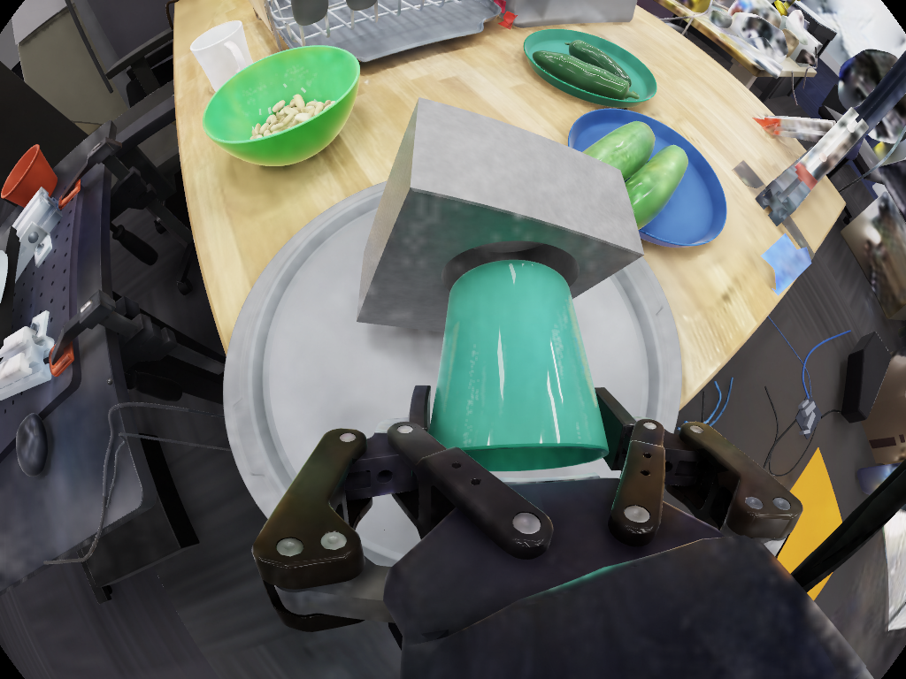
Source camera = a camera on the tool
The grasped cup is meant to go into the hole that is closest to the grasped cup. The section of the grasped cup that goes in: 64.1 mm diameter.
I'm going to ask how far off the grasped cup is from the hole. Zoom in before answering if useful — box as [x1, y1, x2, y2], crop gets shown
[330, 220, 720, 610]
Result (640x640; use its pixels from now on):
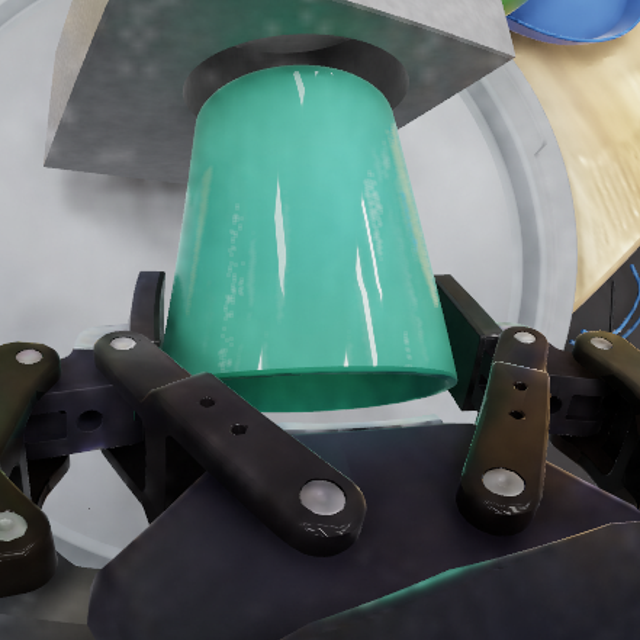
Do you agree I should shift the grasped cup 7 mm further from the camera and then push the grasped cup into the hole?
No. That move goes the wrong way. Swing the grasped cup's back end 8 deg further from the camera, pivoting on its leading end. Shift the grasped cup 7 mm nearer to the camera. Then push it straight in.
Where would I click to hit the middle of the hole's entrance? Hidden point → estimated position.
x=296, y=94
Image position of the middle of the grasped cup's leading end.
x=295, y=116
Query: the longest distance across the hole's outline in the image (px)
226
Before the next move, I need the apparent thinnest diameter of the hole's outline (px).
104
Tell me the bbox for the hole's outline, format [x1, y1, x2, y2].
[183, 34, 408, 138]
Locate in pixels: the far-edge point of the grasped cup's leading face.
x=298, y=160
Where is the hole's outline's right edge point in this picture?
x=407, y=89
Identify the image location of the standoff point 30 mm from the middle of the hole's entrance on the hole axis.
x=302, y=193
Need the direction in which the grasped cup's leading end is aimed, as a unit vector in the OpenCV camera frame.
[0.03, -0.91, 0.42]
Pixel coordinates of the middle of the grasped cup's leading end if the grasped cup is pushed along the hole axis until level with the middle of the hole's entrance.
x=295, y=105
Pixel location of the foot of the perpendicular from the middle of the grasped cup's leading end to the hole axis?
x=297, y=105
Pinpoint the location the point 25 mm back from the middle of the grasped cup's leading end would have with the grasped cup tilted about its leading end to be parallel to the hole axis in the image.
x=300, y=196
